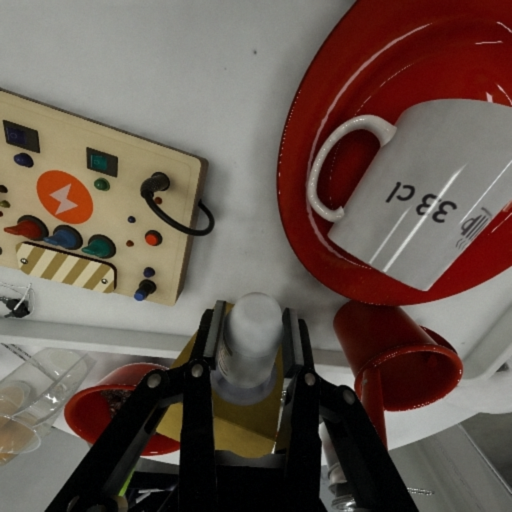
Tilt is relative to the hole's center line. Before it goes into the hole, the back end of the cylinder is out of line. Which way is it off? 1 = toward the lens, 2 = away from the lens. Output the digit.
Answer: 1
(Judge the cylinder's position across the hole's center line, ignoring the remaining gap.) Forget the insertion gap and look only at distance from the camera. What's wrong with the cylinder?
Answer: Too far from the camera.
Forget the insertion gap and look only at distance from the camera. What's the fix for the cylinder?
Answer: Move it toward the camera.
